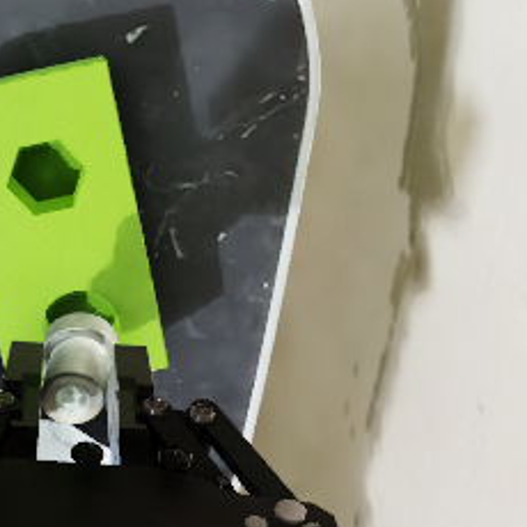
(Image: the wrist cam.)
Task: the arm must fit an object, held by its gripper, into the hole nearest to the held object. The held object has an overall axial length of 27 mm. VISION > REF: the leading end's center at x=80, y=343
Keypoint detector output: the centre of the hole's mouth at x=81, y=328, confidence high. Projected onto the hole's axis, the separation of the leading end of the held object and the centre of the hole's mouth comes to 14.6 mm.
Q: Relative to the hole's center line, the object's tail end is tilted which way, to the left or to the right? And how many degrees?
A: left, 1°

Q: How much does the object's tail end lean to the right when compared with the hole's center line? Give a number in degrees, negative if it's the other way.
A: -1

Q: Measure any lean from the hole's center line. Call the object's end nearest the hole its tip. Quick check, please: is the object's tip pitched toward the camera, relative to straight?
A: Yes

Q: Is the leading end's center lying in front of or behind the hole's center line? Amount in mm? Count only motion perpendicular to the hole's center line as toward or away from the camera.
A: in front, 1.6 mm

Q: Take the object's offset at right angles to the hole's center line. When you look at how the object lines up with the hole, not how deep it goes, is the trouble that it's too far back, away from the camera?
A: No
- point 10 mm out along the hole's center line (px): x=81, y=342
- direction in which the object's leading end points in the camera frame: [-0.01, -0.41, 0.91]
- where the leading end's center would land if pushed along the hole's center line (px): x=80, y=323
